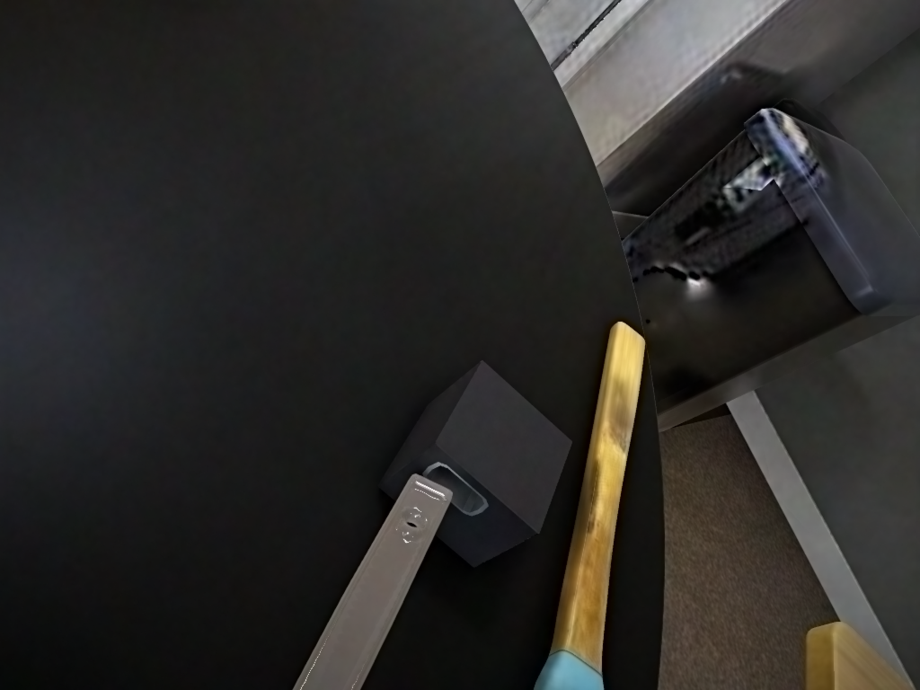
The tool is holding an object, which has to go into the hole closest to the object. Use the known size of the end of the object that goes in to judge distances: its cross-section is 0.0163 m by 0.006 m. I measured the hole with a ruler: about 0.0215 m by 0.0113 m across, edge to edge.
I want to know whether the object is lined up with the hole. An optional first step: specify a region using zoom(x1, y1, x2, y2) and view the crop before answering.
zoom(310, 360, 550, 600)
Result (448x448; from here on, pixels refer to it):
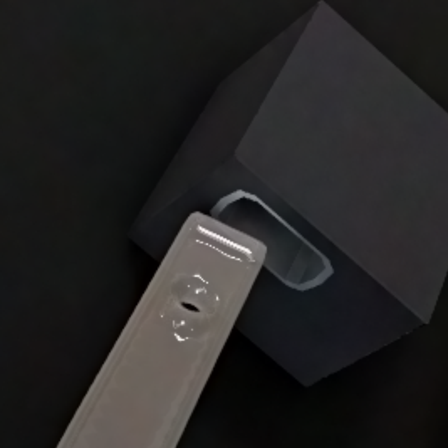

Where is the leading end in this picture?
(228, 233)

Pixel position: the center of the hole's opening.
(271, 241)

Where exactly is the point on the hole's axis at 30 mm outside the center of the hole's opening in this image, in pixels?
(207, 367)

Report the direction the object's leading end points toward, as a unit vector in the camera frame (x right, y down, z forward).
[0.30, -0.46, 0.83]

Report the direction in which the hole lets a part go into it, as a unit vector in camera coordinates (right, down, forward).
[0.35, -0.55, 0.76]

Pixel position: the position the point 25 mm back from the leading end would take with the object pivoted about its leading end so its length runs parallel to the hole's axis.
(172, 337)

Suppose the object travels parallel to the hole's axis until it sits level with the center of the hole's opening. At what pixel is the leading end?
(234, 221)

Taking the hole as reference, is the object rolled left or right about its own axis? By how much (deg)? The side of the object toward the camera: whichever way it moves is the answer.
22° left

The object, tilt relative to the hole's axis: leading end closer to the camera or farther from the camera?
farther

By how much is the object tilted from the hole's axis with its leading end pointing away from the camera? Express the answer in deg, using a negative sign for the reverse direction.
7

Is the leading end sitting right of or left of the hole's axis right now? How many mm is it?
7.6 mm left

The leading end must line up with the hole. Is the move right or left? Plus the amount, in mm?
7.6 mm right

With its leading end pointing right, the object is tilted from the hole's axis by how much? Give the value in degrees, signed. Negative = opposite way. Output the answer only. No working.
0

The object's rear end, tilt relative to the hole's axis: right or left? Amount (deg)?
0°
